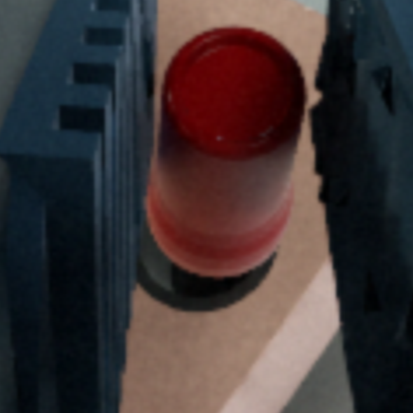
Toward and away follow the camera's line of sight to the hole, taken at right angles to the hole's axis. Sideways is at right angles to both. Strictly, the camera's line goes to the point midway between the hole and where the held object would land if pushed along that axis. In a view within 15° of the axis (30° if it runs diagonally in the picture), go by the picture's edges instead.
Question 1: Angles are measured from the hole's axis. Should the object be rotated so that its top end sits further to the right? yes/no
no
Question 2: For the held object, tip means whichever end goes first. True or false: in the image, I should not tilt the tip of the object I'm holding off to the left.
True
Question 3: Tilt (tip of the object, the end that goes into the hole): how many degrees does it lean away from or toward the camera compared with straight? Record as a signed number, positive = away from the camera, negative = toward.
9°
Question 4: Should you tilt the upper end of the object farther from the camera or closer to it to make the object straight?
farther
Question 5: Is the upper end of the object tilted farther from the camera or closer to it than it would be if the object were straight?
closer
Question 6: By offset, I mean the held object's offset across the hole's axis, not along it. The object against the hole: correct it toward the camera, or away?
away
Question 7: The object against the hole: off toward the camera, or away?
toward the camera
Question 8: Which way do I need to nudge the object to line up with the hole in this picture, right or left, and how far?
Left, 3.2 mm
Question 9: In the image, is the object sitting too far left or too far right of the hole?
Right
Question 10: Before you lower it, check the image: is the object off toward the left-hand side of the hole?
No
